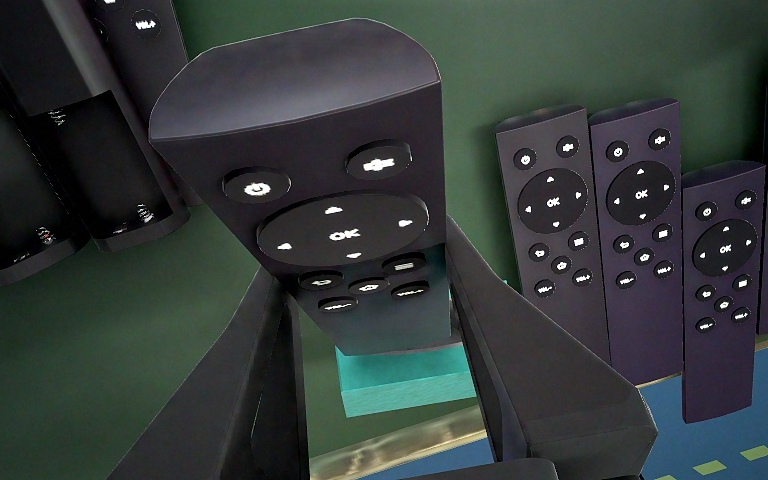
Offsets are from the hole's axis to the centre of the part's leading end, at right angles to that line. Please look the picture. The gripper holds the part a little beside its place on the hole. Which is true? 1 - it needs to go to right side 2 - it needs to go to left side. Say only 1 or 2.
1

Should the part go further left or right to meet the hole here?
right

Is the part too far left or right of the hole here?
left

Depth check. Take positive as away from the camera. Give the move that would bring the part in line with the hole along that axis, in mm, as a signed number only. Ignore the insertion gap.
+9

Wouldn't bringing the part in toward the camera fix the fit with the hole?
No

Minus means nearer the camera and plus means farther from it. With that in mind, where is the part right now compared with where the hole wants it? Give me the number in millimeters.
-9 mm

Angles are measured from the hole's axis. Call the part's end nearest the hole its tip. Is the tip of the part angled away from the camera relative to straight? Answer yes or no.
yes

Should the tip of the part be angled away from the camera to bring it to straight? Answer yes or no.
no

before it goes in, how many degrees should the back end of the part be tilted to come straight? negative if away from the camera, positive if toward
-8°

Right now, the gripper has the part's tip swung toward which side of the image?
Right

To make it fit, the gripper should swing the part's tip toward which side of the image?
Left

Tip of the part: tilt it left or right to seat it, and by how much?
Left by 5°
